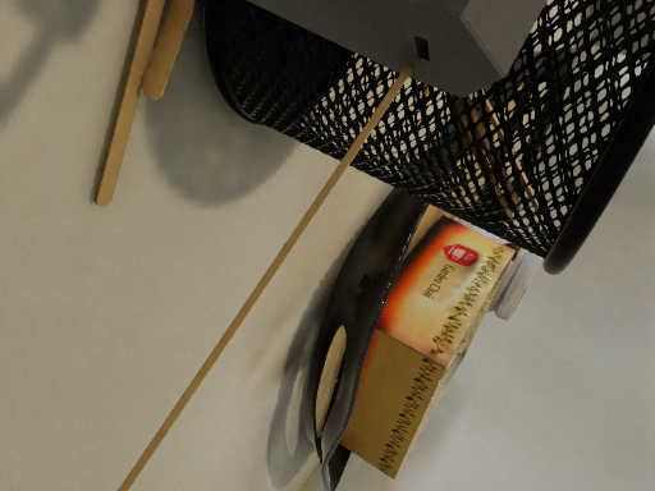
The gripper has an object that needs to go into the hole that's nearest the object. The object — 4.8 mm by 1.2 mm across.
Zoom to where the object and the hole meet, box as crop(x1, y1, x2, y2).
crop(280, 0, 500, 220)
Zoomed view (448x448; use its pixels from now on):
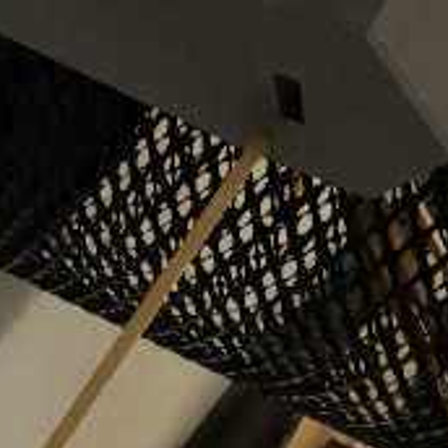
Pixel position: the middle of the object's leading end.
(271,127)
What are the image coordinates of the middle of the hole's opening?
(289,99)
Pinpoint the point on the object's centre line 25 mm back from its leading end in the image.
(82,405)
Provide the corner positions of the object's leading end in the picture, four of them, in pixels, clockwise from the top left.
(271,111), (284,120), (271,142), (258,133)
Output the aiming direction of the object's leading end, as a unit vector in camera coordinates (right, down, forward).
[0.56, -0.83, 0.06]
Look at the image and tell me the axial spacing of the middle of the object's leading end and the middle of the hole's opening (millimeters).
0.1 mm
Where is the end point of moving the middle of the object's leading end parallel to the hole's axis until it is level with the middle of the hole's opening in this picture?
(272,125)
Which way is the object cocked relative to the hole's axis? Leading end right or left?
right
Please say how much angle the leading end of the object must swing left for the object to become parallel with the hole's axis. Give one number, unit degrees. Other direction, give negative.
+5
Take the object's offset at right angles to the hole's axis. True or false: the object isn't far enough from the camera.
False
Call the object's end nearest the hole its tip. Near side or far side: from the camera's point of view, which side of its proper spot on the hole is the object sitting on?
Far side
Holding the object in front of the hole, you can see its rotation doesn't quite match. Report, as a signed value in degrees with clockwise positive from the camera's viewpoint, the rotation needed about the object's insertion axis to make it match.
-21 degrees
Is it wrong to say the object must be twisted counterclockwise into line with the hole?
No
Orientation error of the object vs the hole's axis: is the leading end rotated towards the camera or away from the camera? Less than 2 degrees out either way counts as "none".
none
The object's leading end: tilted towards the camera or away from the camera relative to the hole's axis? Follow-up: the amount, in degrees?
towards, 1 degree
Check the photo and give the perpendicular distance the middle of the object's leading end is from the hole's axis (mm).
5.1 mm
